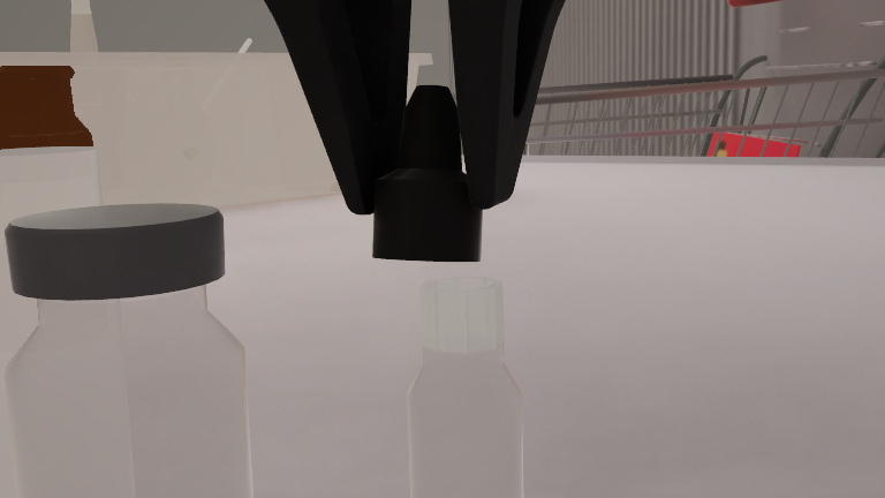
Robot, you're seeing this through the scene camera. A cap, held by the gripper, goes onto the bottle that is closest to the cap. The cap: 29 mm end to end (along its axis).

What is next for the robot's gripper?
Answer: Swing the cap's top 3° to the left and 8° toward the viewer, pivoting on its leading end. Shift the cap 6 mm to the right. Then slide it straight on.
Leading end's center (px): (426,259)
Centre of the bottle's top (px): (460,283)
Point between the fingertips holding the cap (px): (431,206)
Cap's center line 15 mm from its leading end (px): (428,171)
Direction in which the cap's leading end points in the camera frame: [-0.02, 1.00, 0.02]
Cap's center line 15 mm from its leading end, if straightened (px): (423,171)
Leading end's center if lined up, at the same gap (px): (460,258)
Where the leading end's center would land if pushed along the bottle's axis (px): (427,284)
